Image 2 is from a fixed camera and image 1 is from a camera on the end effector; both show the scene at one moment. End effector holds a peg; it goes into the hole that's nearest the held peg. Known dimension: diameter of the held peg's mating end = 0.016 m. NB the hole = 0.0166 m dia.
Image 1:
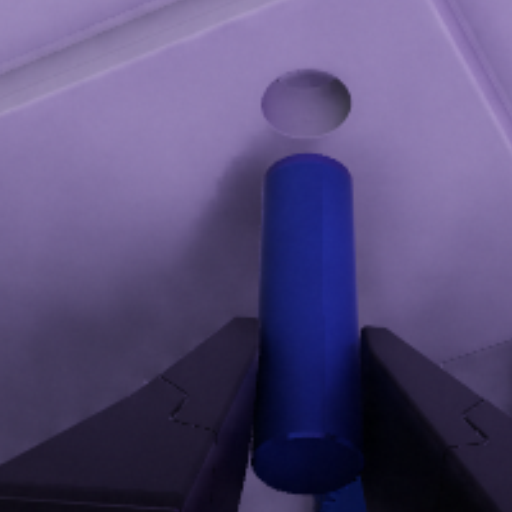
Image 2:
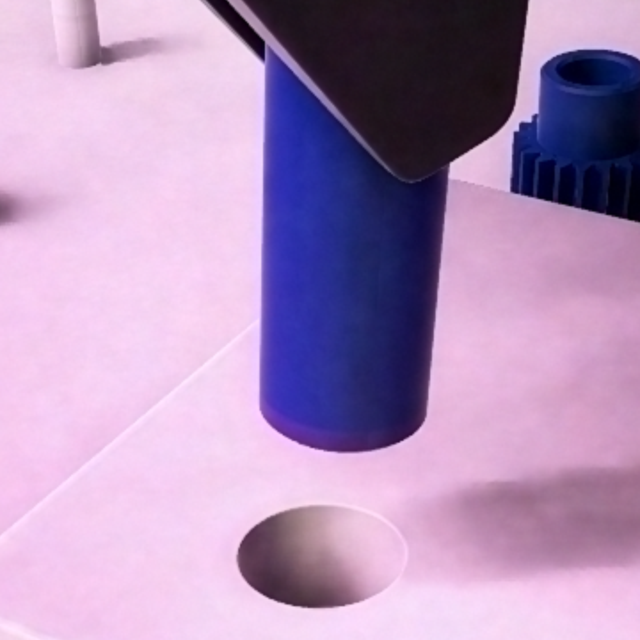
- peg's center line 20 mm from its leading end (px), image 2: [354, 214]
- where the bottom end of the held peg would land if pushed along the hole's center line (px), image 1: [305, 116]
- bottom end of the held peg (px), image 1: [307, 181]
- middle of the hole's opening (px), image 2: [321, 553]
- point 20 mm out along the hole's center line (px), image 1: [309, 186]
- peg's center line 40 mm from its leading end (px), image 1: [307, 402]
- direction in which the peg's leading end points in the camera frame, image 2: [-0.05, 0.77, 0.64]
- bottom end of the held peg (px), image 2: [342, 409]
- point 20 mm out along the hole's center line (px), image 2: [315, 383]
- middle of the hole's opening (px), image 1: [306, 105]
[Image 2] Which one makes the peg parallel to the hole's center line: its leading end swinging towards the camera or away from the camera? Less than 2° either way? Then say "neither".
neither
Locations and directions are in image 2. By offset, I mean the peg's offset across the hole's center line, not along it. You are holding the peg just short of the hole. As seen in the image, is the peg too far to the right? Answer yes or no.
Yes
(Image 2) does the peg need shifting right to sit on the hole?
no
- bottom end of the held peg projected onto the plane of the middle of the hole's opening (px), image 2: [346, 544]
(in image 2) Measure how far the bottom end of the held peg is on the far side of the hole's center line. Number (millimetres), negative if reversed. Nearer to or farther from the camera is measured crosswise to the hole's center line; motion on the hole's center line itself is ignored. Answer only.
1.4
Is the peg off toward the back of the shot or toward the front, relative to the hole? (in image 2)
Toward the back
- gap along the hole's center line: 16.1 mm
